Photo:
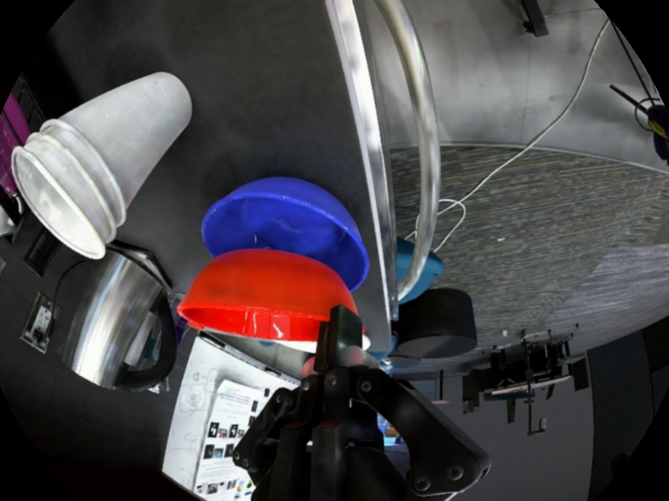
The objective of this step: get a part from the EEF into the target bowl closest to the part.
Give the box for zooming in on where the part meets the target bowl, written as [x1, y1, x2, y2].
[160, 130, 430, 400]
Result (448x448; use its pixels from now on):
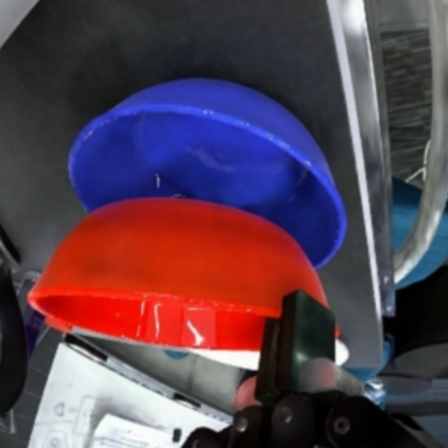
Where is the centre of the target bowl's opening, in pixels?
[199, 218]
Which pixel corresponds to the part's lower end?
[190, 242]
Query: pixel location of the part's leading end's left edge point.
[89, 226]
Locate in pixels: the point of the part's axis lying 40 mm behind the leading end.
[182, 324]
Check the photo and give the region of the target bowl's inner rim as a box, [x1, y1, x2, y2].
[73, 112, 337, 281]
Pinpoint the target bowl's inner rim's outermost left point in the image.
[73, 175]
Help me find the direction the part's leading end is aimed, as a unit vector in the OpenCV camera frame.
[0.02, -0.89, 0.45]
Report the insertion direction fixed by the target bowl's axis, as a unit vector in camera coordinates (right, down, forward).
[0.14, -0.79, 0.60]
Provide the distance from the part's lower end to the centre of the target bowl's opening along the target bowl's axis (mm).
11 mm
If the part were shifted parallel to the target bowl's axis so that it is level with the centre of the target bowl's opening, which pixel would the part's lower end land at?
[196, 224]
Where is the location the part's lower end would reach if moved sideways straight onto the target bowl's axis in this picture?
[193, 237]
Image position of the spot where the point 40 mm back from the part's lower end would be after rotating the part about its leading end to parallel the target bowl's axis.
[168, 318]
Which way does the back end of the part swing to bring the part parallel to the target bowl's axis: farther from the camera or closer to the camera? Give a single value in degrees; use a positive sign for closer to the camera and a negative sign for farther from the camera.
7
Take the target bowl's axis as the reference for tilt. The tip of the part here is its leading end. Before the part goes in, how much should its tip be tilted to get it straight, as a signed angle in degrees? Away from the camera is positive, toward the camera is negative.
+7°
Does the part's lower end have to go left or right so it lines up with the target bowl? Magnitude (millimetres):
Right, 1 mm
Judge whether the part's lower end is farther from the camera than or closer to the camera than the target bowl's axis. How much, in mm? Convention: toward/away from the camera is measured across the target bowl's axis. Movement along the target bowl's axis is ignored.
Farther, 6 mm
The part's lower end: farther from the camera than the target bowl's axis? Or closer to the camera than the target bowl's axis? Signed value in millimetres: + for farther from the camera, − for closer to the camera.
6
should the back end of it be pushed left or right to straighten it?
left
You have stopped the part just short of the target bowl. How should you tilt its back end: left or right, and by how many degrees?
Left, 10°
